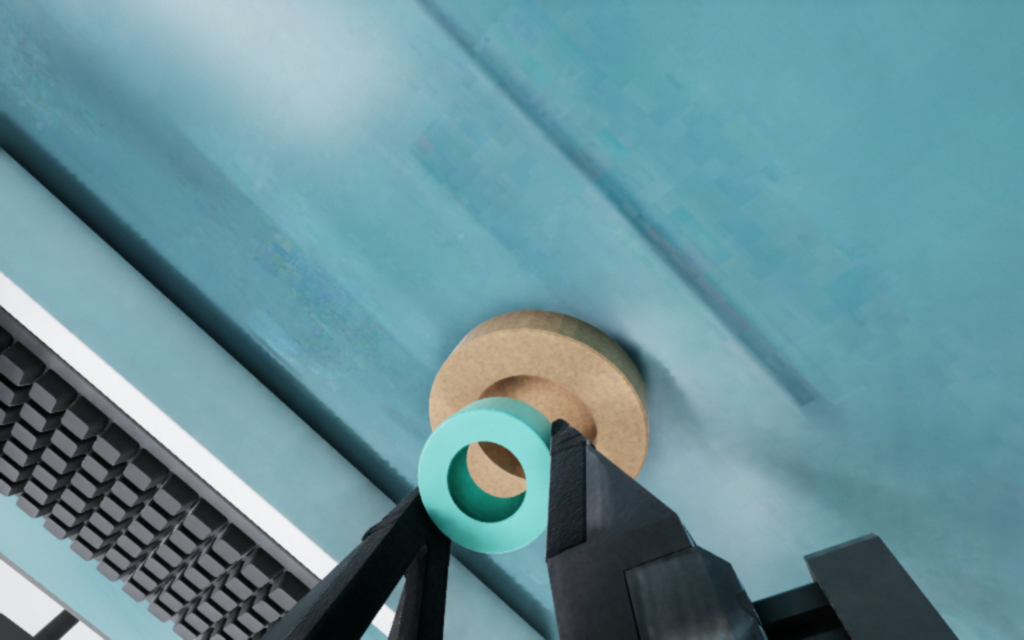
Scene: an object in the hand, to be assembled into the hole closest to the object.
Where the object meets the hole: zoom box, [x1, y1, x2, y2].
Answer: [380, 280, 680, 580]
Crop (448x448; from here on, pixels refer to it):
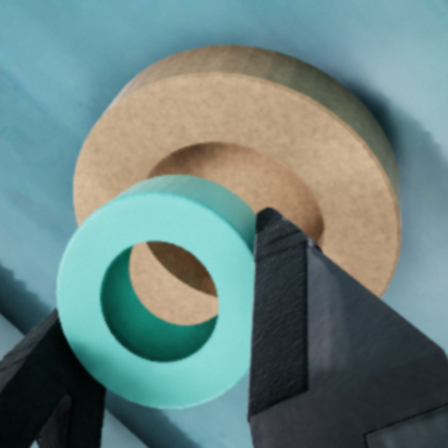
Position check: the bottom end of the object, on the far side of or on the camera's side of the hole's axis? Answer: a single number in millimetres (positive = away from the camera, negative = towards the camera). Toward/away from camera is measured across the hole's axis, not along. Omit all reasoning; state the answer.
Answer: -0.3
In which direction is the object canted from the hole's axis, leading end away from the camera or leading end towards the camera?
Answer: Away
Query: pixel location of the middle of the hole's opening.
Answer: [228, 225]
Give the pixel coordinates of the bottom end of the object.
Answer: [181, 271]
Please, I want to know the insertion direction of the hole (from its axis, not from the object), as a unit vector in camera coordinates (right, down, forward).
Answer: [0.24, -0.40, 0.89]
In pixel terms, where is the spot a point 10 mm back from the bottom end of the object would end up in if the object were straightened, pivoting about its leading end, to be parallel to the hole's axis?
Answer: [169, 302]
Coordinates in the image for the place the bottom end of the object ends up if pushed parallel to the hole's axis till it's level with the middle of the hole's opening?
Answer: [204, 214]
